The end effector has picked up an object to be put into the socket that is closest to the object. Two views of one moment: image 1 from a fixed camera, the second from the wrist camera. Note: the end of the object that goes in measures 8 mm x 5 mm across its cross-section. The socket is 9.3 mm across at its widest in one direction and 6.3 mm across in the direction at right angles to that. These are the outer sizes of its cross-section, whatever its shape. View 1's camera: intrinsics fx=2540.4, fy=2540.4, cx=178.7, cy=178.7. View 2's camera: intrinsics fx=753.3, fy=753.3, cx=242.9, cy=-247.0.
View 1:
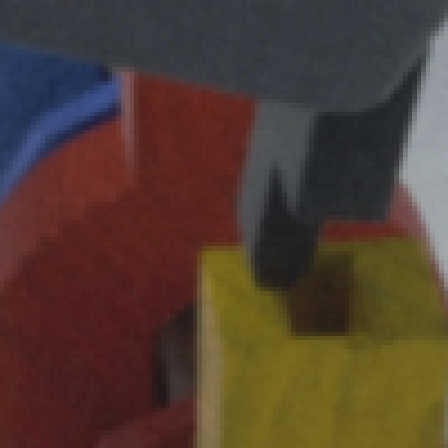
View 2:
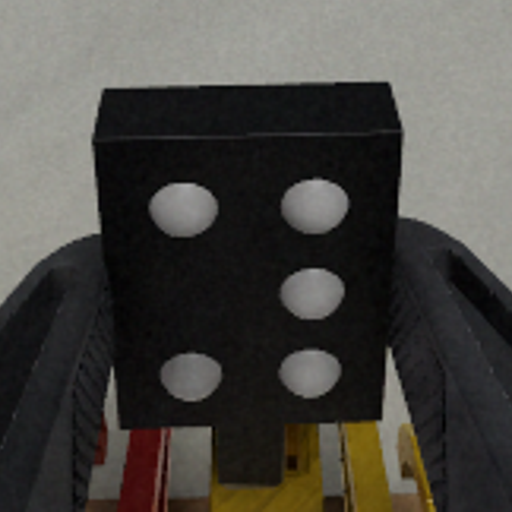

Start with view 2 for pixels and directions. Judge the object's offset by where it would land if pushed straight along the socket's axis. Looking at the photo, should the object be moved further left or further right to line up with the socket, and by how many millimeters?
Further right, 1.9 mm
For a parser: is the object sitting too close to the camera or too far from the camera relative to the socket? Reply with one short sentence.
It is too close to the camera.
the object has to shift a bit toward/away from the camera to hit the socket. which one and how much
away, 4.2 mm
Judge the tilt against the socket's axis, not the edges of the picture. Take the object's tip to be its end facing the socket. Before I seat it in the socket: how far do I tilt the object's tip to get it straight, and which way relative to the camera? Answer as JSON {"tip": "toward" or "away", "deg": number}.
{"tip": "away", "deg": 8.1}
